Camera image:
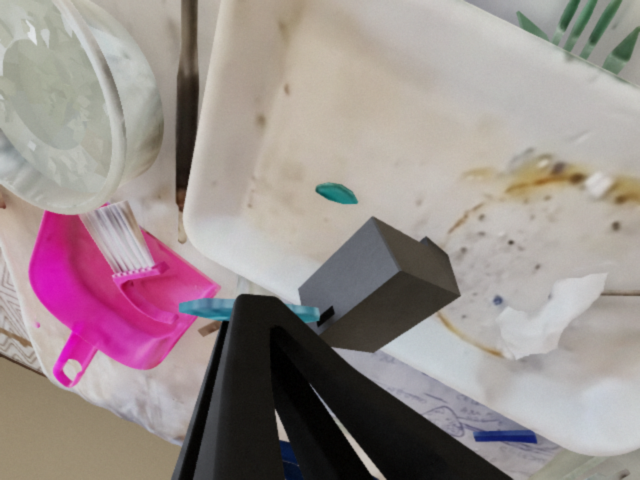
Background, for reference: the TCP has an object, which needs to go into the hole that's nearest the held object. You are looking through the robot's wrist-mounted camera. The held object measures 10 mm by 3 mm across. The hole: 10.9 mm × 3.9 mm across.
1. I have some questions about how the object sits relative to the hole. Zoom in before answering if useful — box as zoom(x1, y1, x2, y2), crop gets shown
zoom(260, 280, 360, 380)
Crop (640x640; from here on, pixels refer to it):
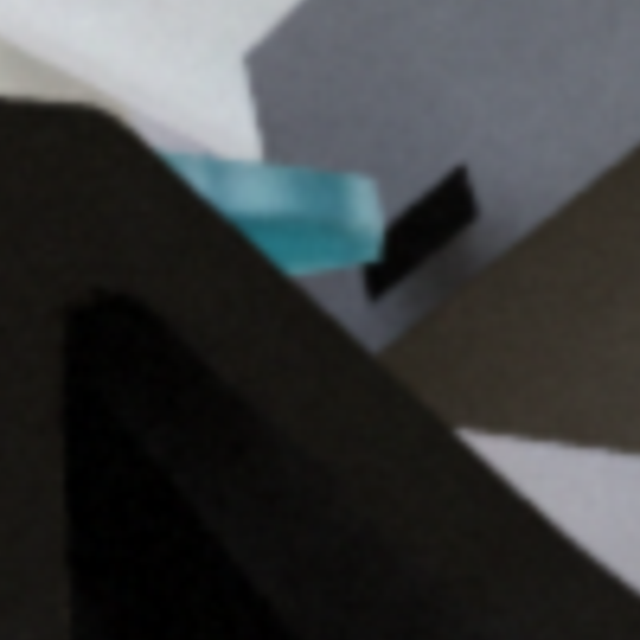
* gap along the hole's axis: 3.0 mm

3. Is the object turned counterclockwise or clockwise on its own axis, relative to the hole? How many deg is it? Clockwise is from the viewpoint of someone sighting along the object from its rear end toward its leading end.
2° clockwise
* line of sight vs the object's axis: 50°
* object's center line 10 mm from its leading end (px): (246, 222)
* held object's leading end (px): (379, 232)
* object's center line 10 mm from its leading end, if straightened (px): (247, 203)

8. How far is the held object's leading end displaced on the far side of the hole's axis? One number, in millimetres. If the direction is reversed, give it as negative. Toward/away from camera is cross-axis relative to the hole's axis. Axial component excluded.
-0.2

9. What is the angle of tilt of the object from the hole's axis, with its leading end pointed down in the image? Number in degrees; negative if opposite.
-6
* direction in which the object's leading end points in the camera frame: [0.77, 0.22, 0.60]

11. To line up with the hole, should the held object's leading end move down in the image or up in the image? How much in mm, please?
0.4 mm up
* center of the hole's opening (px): (416, 234)
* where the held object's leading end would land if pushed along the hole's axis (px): (416, 240)
